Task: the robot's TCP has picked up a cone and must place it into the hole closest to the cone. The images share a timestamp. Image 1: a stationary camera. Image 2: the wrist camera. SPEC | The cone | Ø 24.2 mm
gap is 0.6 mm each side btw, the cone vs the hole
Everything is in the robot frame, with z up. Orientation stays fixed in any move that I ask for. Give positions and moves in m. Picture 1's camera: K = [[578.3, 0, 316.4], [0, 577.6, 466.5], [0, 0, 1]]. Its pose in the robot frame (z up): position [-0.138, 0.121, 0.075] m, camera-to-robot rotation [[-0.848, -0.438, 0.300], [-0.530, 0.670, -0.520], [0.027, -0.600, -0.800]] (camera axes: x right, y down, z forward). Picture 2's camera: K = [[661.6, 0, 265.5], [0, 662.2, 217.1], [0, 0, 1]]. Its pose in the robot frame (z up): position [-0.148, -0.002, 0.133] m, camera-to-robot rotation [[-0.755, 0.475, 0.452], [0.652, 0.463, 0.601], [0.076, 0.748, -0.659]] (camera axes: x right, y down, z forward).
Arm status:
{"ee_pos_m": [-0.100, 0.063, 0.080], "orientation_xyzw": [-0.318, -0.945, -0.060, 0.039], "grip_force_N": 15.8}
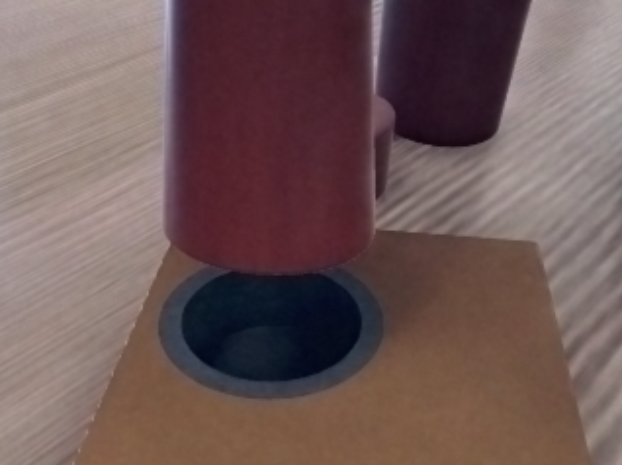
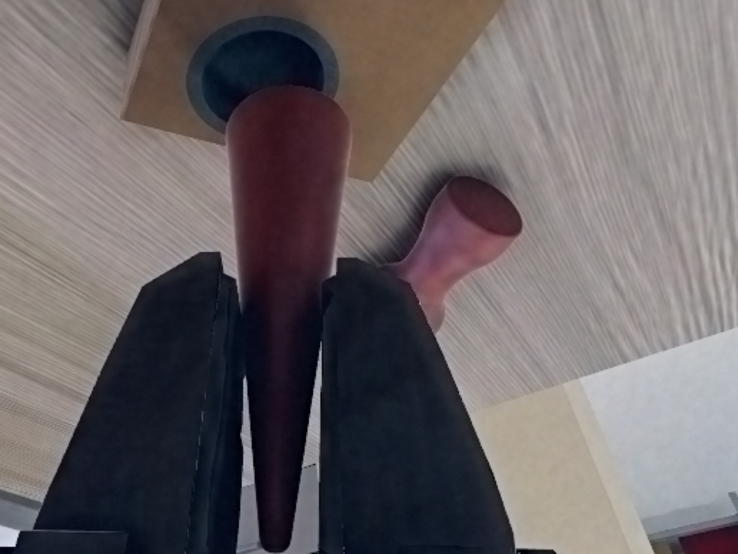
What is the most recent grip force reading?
15.8 N

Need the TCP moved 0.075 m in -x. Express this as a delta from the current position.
[-0.075, 0.000, 0.000]

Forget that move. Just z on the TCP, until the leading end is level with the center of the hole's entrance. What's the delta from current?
[0.000, 0.000, -0.016]
